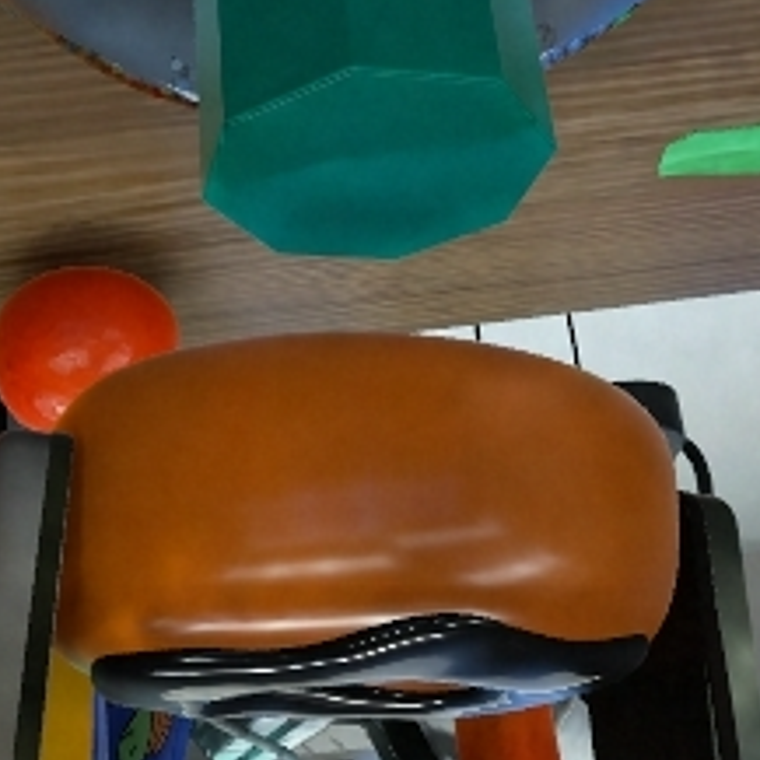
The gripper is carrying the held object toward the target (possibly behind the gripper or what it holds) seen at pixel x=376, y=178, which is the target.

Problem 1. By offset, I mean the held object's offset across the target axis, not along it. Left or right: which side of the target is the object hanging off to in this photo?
left
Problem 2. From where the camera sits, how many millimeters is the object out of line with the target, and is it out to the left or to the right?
4 mm, to the left
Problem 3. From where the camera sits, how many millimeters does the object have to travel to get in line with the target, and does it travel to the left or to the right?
4 mm, to the right
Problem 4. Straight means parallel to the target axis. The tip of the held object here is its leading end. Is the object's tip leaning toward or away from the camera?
It's leaning toward the camera.
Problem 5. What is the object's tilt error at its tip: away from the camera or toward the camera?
The tip is off by 4° toward the camera.
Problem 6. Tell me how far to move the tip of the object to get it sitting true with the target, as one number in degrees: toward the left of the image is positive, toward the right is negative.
6°
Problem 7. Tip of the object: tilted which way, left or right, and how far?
6° to the right
